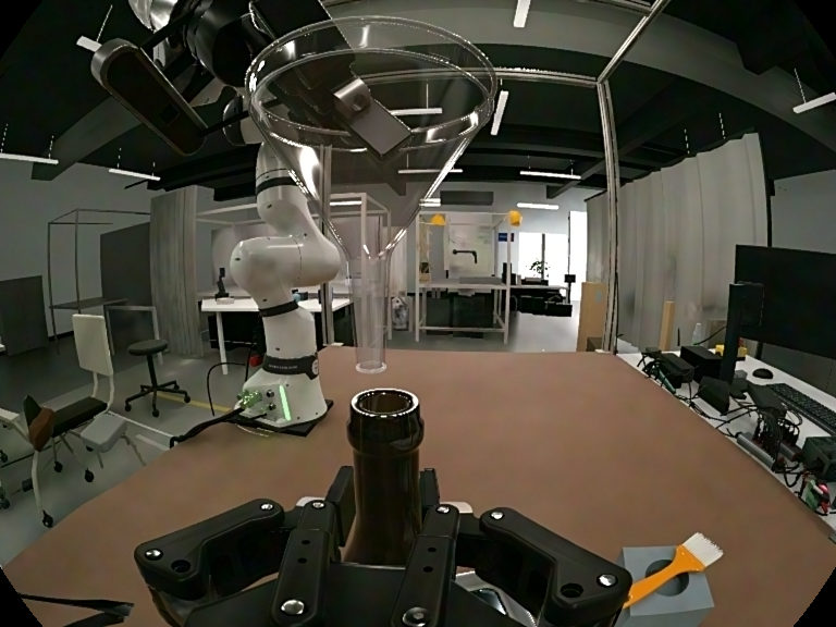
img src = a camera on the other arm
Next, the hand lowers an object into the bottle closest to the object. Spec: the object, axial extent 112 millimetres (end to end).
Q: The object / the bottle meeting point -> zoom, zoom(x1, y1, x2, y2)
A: zoom(280, 270, 470, 460)
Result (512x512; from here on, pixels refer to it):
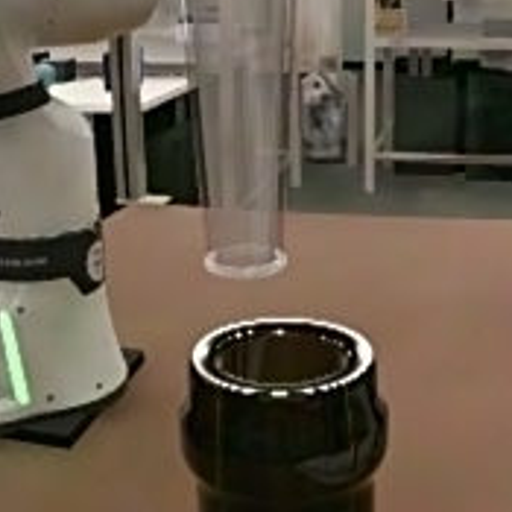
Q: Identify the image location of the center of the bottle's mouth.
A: (281, 353)
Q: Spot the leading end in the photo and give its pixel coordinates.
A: (245, 266)
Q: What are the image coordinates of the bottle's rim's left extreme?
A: (215, 355)
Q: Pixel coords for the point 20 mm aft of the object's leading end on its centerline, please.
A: (240, 133)
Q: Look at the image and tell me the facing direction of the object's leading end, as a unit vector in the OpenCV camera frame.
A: [0.00, 0.99, 0.17]
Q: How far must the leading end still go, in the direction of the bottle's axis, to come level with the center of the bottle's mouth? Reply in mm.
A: 14.3 mm
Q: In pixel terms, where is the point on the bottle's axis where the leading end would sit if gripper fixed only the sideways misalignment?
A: (279, 265)
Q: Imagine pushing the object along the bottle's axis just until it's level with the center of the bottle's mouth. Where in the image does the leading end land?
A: (249, 355)
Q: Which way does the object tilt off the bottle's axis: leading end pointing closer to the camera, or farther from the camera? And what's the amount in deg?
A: 0 deg
